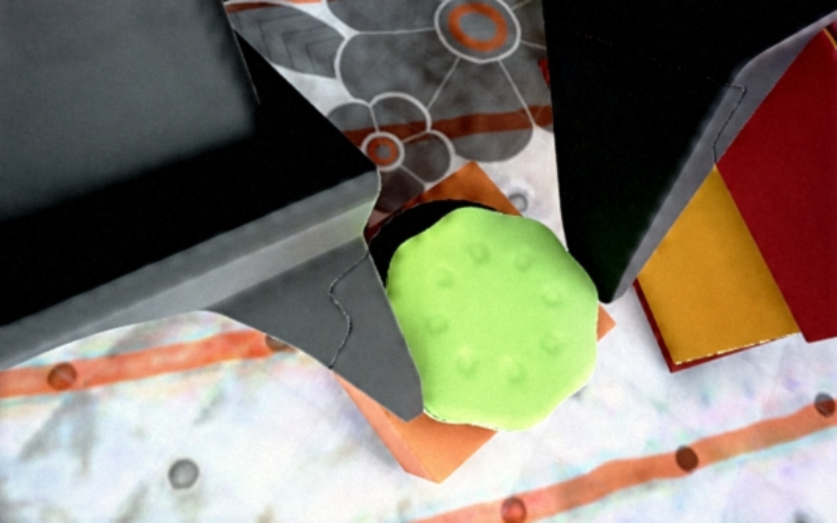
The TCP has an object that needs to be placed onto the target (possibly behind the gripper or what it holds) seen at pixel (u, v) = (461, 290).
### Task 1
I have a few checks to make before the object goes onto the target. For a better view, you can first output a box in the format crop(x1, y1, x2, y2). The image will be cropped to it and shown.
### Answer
crop(210, 103, 630, 523)
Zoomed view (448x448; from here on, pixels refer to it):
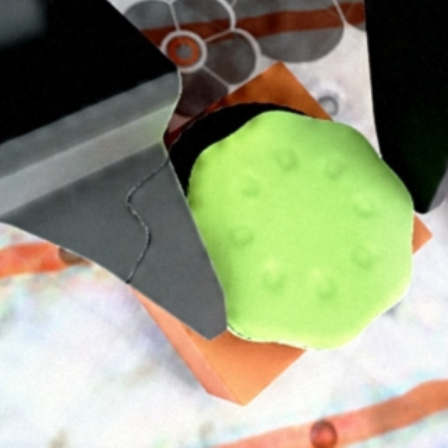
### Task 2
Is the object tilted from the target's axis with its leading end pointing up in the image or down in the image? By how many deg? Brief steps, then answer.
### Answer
Leading end at [290, 231]
10 mm back along its center line: [305, 219]
If it were straight, that would be at [305, 218]
The difference has a component of 1.0 px down in the image
At about 5.26 px/mm, that's 1.0 / 5.26 = 0.2 mm
Its tail end leans asin(0.2 / 10) = 1° that way, so its leading end points up in the image
So: Up, 1 deg
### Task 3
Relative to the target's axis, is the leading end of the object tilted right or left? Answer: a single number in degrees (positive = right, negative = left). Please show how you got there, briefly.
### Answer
Leading end at [290, 231]
10 mm back along its center line: [305, 219]
If it were straight, that would be at [305, 218]
The difference has a component of 0.6 px right
At about 5.25 px/mm, that's 0.6 / 5.25 = 0.1 mm
Its tail end leans asin(0.1 / 10) = 1° that way, so its leading end points left
So: -1
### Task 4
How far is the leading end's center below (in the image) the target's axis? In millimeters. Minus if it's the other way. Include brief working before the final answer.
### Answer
Leading end at [290, 231], target at [267, 200]
Gap along the axis ≈ 2.3 mm
Pushed straight on, it lands at [288, 233]
Its miss has a component of 33.0 px down in the image
Scale that way ≈ 4.68 px/mm
Offset = 33.0 / 4.68 = 7.1 mm
So: 7.1
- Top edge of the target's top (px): [265, 99]
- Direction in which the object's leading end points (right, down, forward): [-0.16, 0.32, 0.94]
